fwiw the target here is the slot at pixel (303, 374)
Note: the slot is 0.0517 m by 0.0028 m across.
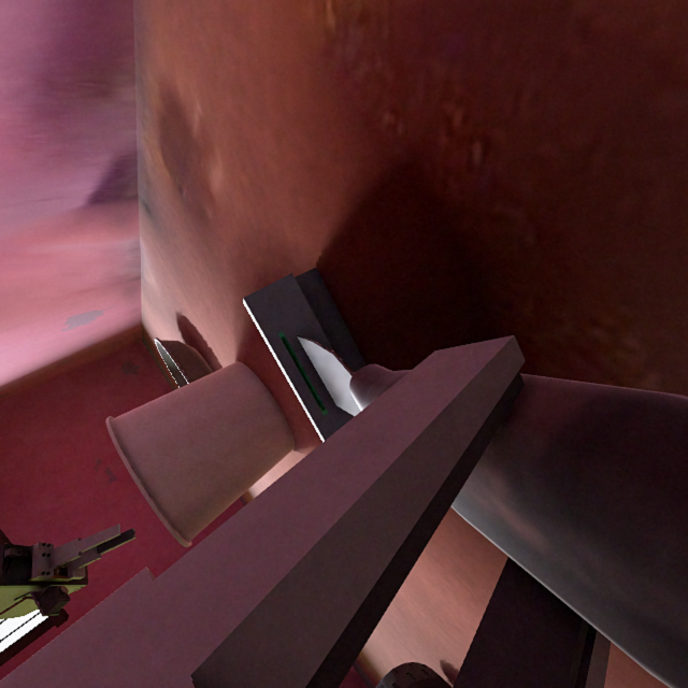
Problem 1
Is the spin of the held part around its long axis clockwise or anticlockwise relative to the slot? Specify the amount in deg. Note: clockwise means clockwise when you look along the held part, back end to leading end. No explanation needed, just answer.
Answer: 0.8° anticlockwise
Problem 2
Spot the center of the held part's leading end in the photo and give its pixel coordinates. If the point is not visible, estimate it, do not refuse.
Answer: (317, 371)
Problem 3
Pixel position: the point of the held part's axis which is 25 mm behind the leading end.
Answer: (327, 375)
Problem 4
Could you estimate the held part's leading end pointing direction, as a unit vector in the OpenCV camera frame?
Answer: [-0.28, -0.02, 0.96]
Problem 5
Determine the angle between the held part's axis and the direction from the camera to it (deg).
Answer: 13.3
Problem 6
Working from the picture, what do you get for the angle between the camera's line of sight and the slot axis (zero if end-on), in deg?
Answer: 11.8
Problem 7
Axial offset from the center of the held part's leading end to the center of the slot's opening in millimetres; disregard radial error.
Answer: Hard to tell from nearly end-on: probably 0 to 12 mm. A side view would help.
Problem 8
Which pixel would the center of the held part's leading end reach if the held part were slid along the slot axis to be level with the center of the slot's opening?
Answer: (317, 371)
